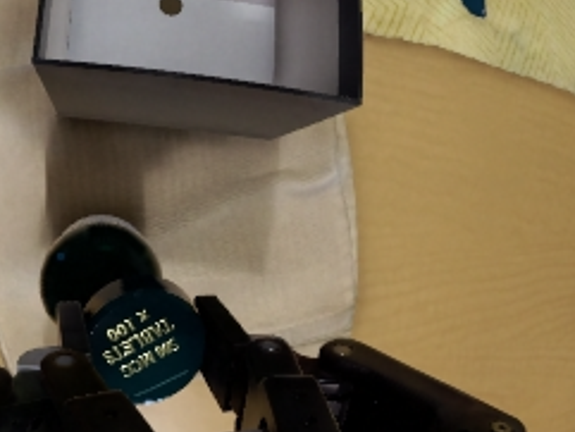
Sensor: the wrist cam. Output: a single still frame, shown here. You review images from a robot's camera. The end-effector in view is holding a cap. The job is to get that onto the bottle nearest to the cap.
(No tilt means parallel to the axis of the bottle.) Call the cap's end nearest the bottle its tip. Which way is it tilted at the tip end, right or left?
left
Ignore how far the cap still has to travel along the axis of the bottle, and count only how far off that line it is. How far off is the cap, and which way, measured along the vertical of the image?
8.7 mm toward the bottom
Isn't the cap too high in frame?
No
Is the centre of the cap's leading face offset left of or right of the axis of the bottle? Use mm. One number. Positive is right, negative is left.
12.1
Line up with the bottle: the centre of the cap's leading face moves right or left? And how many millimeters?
12.1 mm left
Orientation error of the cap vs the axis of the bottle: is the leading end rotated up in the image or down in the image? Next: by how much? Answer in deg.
12° up
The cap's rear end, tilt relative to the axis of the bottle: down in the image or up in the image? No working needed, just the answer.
down
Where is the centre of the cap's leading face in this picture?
(138, 331)
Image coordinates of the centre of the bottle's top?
(101, 295)
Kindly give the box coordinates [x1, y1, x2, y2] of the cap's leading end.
[77, 274, 197, 384]
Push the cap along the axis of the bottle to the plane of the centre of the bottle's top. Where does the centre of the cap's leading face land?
(134, 320)
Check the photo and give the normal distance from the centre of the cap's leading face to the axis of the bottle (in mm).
14.9
